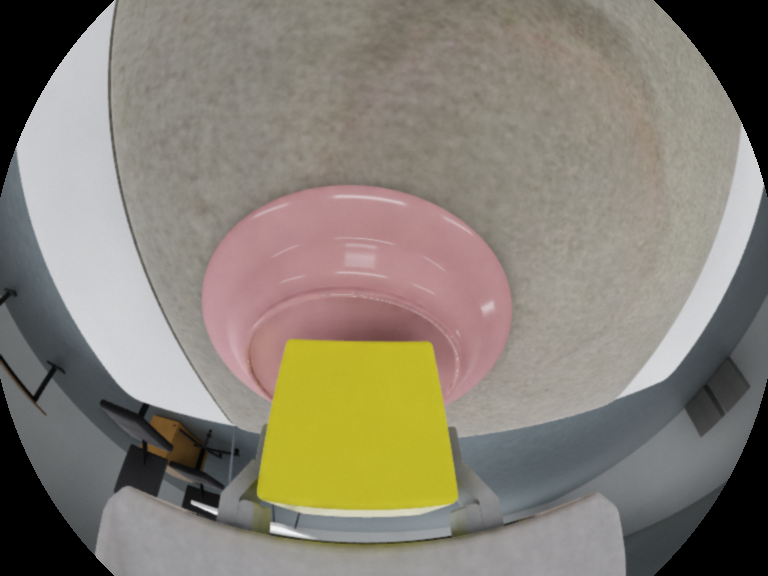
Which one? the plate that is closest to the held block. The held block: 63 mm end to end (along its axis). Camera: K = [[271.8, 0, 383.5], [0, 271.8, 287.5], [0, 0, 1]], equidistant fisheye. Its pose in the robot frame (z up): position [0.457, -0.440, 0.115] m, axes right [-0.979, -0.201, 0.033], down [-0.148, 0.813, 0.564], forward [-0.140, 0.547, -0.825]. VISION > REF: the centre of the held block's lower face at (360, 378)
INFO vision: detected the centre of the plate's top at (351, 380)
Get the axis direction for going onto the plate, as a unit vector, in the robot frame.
[0.00, 0.00, -1.00]

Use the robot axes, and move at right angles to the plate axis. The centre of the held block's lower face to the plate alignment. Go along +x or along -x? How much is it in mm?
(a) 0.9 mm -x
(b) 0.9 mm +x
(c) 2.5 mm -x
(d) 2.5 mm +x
d

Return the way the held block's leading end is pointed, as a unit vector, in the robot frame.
[0.02, -0.09, -1.00]

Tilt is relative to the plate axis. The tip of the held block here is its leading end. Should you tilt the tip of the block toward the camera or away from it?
away

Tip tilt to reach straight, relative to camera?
5.2° away from the camera.

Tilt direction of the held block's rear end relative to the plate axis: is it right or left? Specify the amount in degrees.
0.7° right

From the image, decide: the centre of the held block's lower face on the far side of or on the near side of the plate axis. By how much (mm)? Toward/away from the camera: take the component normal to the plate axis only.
20.1 mm to the near side

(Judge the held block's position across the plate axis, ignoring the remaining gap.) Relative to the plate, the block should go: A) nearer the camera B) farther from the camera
B

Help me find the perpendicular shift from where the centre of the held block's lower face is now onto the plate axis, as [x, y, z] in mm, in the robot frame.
[2.5, 20.5, 0.0]

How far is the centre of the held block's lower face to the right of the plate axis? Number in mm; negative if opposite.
4.5

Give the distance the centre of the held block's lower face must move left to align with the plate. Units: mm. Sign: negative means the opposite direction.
4.5

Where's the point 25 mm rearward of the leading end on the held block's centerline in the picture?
(359, 426)

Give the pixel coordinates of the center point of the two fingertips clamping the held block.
(359, 432)

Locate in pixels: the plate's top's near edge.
(354, 295)

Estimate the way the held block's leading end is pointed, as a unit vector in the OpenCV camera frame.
[-0.04, -0.64, 0.77]

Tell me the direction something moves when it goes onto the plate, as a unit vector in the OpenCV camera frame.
[-0.03, -0.56, 0.83]

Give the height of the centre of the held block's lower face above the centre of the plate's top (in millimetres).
13.3

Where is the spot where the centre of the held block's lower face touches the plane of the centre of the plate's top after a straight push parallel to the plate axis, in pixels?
(360, 357)
